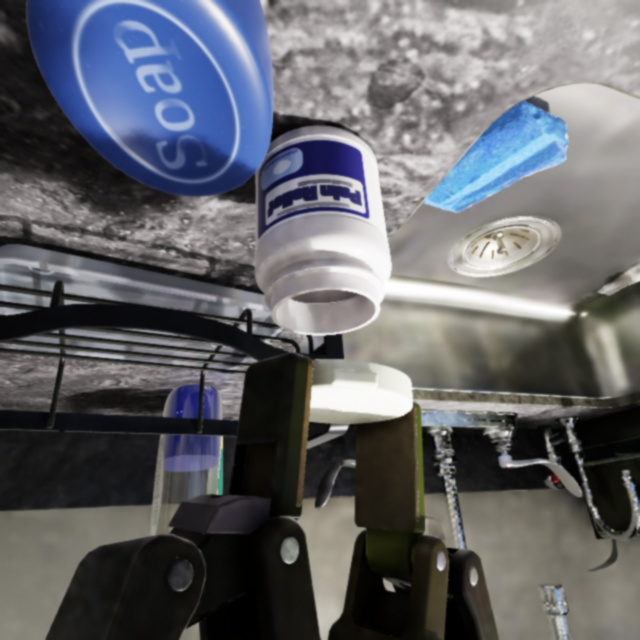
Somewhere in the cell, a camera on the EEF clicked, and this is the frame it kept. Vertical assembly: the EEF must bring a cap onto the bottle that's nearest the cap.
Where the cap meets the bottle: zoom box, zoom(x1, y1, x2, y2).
zoom(190, 210, 440, 460)
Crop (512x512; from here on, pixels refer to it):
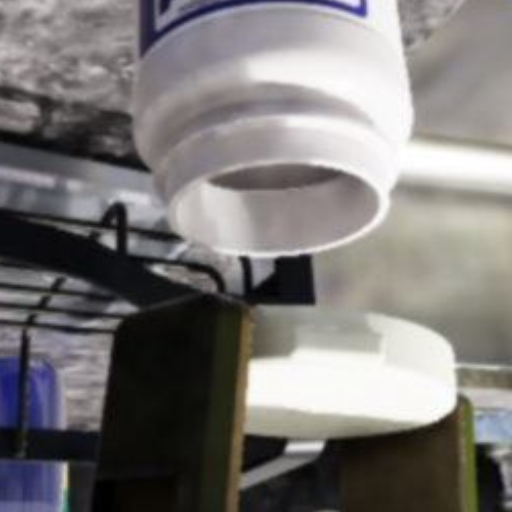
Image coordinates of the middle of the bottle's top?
[278, 213]
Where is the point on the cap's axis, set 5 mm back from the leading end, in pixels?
[300, 388]
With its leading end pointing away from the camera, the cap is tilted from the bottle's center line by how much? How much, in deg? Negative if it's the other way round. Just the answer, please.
0
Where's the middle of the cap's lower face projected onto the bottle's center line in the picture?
[289, 373]
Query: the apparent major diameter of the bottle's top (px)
224
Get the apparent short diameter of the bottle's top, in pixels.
96
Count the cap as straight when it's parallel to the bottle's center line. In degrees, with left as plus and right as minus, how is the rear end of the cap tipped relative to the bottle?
+5°
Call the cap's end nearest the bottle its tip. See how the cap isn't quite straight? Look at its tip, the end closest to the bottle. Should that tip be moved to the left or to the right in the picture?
Left
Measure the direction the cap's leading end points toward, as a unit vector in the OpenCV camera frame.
[0.03, -0.91, 0.41]
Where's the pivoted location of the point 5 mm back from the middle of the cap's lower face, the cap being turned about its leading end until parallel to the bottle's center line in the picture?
[303, 388]
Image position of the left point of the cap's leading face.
[152, 351]
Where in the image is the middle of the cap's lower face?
[301, 354]
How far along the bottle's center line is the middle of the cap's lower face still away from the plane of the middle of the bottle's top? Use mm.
27.5 mm
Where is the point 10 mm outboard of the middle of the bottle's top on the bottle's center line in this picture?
[282, 268]
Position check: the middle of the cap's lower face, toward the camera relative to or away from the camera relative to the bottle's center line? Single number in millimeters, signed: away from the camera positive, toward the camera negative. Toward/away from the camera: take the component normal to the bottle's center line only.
-9.8
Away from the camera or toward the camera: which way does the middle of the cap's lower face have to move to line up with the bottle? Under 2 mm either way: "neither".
away
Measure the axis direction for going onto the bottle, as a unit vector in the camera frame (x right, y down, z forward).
[-0.06, -0.91, 0.42]
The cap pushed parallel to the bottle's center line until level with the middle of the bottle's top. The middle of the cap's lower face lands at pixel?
[288, 185]
